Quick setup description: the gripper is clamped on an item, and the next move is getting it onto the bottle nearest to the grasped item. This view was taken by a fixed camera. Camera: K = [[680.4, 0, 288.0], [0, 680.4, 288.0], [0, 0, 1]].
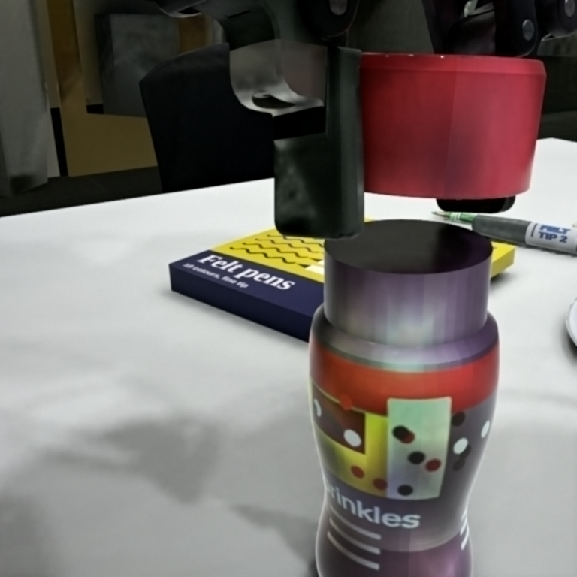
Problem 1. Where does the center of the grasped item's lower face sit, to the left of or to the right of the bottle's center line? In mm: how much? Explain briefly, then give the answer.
Lower end at (417,180), bottle at (407,242)
Gap along the axis ≈ 16.7 mm
Pushed straight on, it lands at (413,247)
Its miss has a component of 6.8 px to the right
Scale that way ≈ 4.1 px/mm
Offset = 6.8 / 4.1 = 1.7 mm
=> right, 1.7 mm

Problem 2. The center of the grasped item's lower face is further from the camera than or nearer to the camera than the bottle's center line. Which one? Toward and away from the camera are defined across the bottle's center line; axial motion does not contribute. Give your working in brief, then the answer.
Lower end at (417,180), bottle at (407,242)
Gap along the axis ≈ 16.7 mm
Pushed straight on, it lands at (413,247)
Its miss has a component of 4.5 px nearer to the camera
Scale that way ≈ 1.29 px/mm
Offset = 4.5 / 1.29 = 3.5 mm
=> nearer

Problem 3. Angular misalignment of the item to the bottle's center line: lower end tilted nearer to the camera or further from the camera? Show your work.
If it were straight, the item would be seen about 77° from end-on
It's seen about 82° from end-on
Its tail end leans 82 - 77 = 5° further from the camera, so its lower end points nearer to the camera
=> nearer

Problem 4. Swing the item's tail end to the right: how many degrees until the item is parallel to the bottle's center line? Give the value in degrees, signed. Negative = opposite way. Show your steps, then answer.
Lower end at (417,180)
20 mm back along its center line: (425,91)
If it were straight, that would be at (421,92)
The difference has a component of 3.5 px to the right
At about 4.51 px/mm, that's 3.5 / 4.51 = 0.8 mm
Its tail end leans asin(0.8 / 20) = 2° that way, so its lower end points to the left
=> -2
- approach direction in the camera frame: [0.02, 0.93, 0.38]
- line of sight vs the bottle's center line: 72°
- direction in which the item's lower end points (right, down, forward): [-0.03, 0.95, 0.30]
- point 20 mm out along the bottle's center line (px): (410,163)
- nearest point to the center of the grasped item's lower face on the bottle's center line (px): (410,176)
